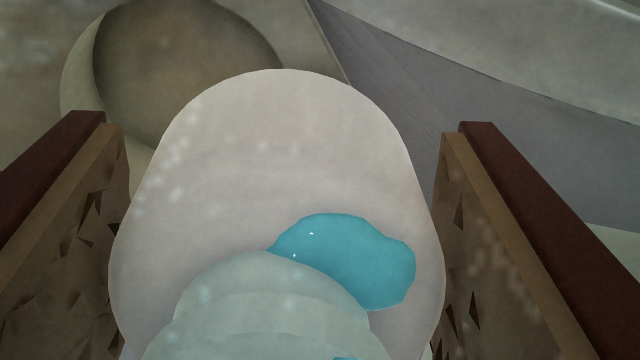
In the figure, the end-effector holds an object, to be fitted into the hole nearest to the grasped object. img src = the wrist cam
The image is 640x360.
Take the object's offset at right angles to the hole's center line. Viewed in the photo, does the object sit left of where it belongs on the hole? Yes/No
No
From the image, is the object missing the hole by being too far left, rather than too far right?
No
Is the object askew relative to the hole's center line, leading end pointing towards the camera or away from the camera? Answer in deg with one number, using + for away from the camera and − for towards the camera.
-0.9
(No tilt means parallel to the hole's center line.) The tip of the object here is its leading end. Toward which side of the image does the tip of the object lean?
Right
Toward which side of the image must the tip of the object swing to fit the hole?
Left
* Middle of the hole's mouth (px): [178, 110]
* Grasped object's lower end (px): [283, 196]
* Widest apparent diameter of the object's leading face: 263 px
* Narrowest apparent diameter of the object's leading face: 235 px
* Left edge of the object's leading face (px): [150, 181]
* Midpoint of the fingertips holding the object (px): [282, 220]
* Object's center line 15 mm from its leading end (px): [279, 264]
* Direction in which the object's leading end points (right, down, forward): [-0.03, -0.42, 0.91]
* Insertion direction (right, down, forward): [-0.10, -0.41, 0.90]
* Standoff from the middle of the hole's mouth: 28.9 mm
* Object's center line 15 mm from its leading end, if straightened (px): [290, 263]
